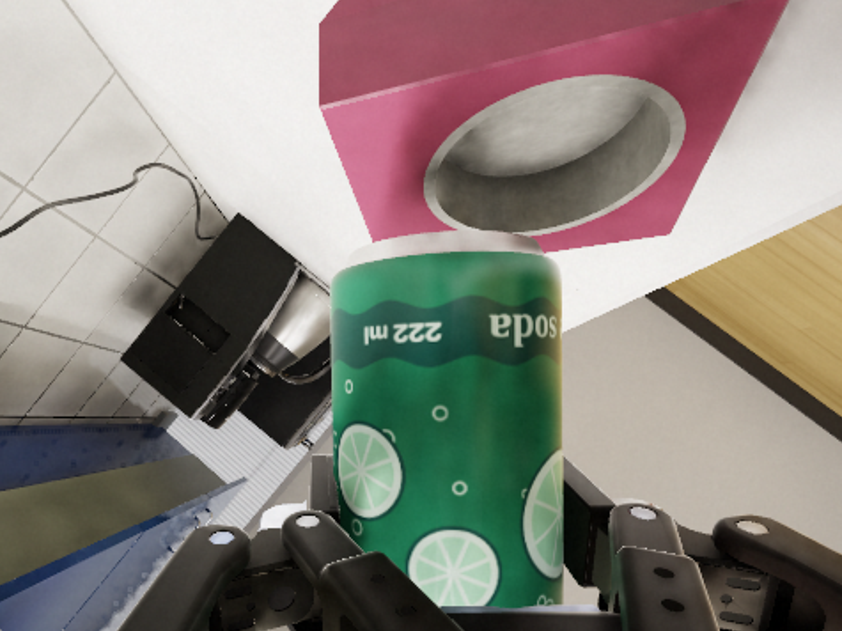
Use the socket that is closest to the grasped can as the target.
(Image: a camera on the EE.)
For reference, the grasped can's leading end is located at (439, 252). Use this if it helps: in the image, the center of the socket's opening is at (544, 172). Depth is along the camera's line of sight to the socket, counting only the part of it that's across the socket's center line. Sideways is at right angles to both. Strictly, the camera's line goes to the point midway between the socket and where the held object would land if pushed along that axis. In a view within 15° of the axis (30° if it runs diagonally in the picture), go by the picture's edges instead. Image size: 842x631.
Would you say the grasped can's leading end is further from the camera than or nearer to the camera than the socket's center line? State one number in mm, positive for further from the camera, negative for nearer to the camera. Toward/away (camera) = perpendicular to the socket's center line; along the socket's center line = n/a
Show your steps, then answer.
Leading end at (439, 252), socket at (544, 172)
Gap along the axis ≈ 28.9 mm
Pushed straight in, it lands at (433, 160)
Its miss has a component of 36.4 px nearer to the camera
Scale that way ≈ 2.23 px/mm
Offset = 36.4 / 2.23 = 16.3 mm
Answer: -16.3
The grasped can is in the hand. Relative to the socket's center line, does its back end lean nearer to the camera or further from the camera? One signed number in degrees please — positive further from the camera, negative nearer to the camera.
18
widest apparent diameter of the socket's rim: 245 px
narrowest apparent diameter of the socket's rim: 130 px
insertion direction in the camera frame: [0.01, -0.96, 0.29]
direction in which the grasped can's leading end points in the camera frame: [-0.02, -1.00, -0.03]
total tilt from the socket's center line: 19°
